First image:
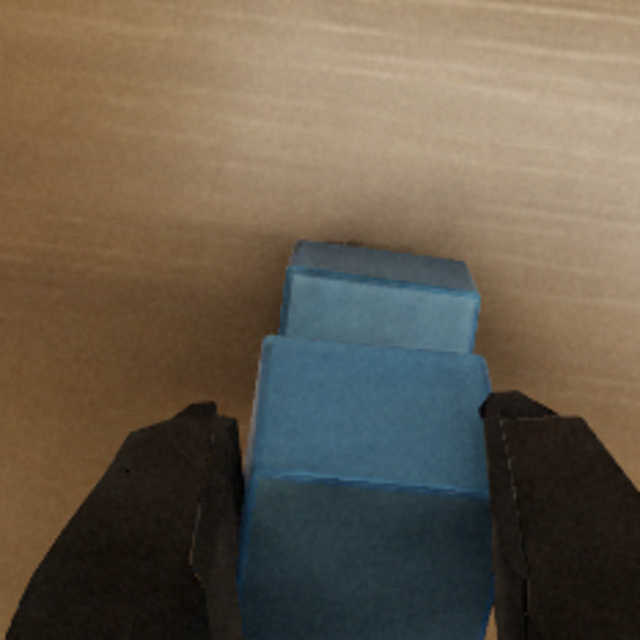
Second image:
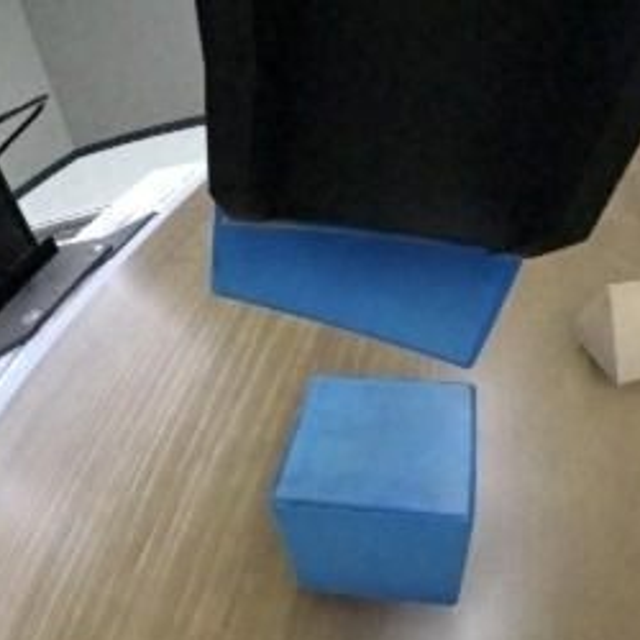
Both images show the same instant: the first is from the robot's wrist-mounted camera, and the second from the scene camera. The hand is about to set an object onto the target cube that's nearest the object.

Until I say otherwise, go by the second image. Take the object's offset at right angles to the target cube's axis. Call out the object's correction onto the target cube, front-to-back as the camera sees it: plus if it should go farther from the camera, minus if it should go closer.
+1.5 mm

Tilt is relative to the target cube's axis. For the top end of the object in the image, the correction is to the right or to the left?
left

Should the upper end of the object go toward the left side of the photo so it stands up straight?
Yes
